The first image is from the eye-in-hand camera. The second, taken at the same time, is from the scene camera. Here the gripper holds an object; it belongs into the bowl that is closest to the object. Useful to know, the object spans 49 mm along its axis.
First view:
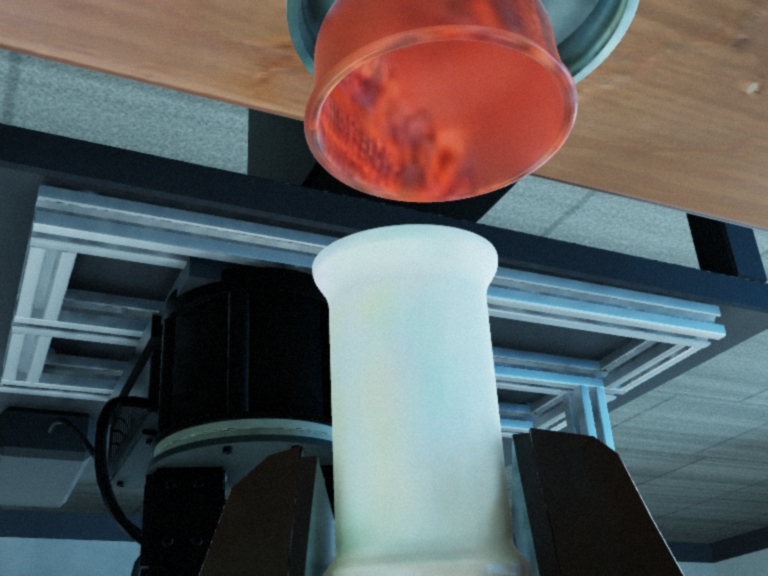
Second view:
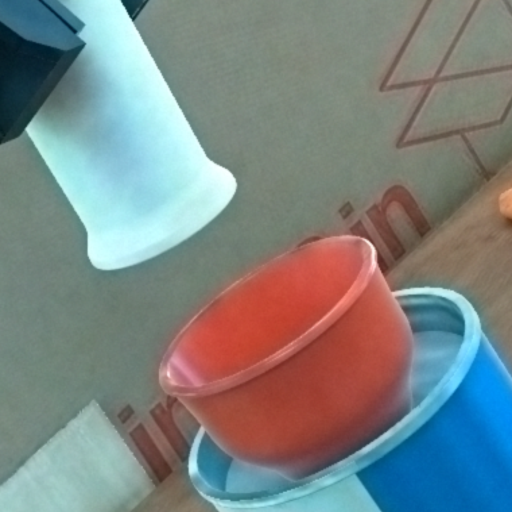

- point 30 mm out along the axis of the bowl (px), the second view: [172, 181]
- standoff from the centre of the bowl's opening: 26.1 mm

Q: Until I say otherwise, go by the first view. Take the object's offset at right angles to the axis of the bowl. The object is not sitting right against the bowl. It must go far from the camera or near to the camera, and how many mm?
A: Far from the camera, by 0.8 mm.

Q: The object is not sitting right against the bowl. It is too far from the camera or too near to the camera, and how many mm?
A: Too near to the camera, by 0.8 mm.
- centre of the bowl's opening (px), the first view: [440, 129]

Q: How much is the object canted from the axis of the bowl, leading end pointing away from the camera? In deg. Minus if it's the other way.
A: -6

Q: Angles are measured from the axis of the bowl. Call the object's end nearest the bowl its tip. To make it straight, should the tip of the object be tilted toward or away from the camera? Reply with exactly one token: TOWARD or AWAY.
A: AWAY
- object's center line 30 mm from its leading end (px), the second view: [79, 77]
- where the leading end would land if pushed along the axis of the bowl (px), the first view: [394, 131]
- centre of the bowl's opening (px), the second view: [261, 310]
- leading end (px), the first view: [404, 263]

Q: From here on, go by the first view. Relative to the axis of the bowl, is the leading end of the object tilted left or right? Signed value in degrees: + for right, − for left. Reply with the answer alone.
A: 1

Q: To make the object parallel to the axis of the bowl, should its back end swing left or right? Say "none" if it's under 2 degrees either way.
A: none
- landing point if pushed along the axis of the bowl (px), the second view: [242, 336]
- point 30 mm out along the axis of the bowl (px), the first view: [457, 282]
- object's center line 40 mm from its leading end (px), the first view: [422, 521]
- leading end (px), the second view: [163, 222]

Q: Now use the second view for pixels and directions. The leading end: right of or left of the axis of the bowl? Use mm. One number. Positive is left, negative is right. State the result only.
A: 5.5
